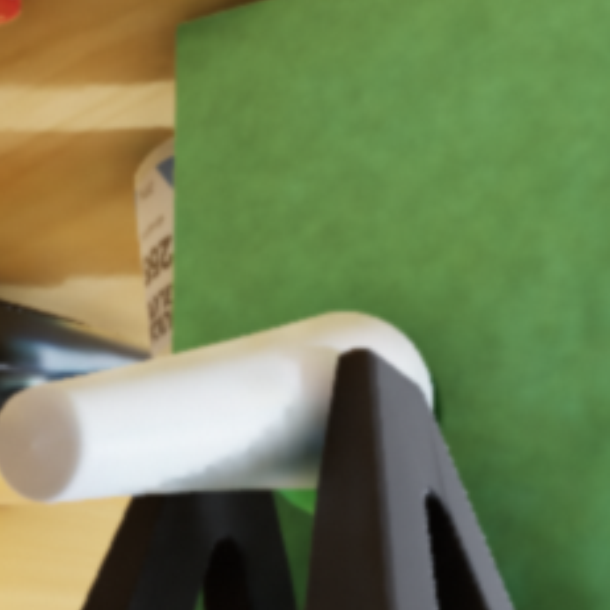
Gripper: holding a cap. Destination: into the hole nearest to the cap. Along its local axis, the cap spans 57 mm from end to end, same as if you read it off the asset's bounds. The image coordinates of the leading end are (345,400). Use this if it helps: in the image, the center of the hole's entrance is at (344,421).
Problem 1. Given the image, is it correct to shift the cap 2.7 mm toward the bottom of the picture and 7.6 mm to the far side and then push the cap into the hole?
Not yet. Tilt the cap's tail end 11 degrees toward the top of the picture and 4 degrees to the far side, pivoting on its leading end. Then make that move, and push it straight in.
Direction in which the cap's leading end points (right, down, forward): [0.39, -0.02, 0.92]
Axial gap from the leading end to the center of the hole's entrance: 17.2 mm
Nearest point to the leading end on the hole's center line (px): (288,404)
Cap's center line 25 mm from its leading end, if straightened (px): (243,366)
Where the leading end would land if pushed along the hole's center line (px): (396,417)
